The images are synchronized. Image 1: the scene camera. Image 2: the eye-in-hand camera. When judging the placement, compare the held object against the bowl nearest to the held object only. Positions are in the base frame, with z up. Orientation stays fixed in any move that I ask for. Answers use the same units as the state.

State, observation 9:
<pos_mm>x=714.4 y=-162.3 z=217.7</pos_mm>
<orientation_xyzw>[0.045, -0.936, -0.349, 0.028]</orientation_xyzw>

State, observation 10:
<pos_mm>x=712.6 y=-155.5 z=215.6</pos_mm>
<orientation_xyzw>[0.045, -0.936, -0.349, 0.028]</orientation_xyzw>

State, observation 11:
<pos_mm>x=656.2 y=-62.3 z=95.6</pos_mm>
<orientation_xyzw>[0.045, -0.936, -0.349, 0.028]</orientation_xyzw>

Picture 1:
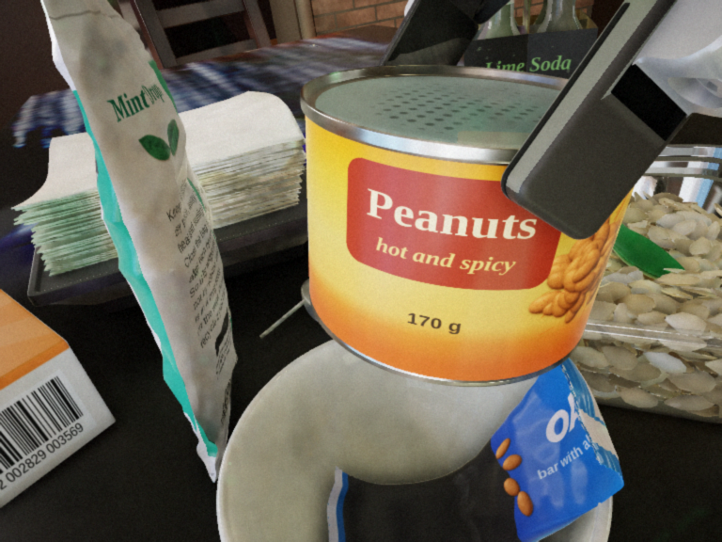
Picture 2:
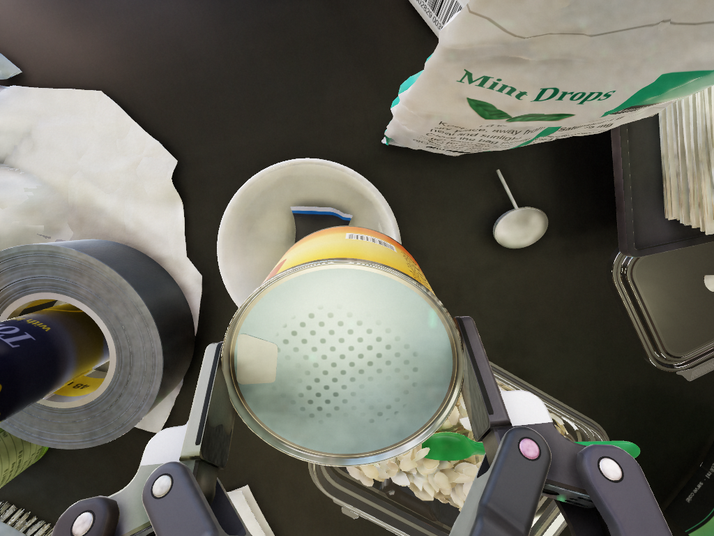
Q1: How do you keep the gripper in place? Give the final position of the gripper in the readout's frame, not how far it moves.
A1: x=656.2 y=-62.3 z=95.6

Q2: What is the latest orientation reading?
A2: [0.045, -0.936, -0.349, 0.028]
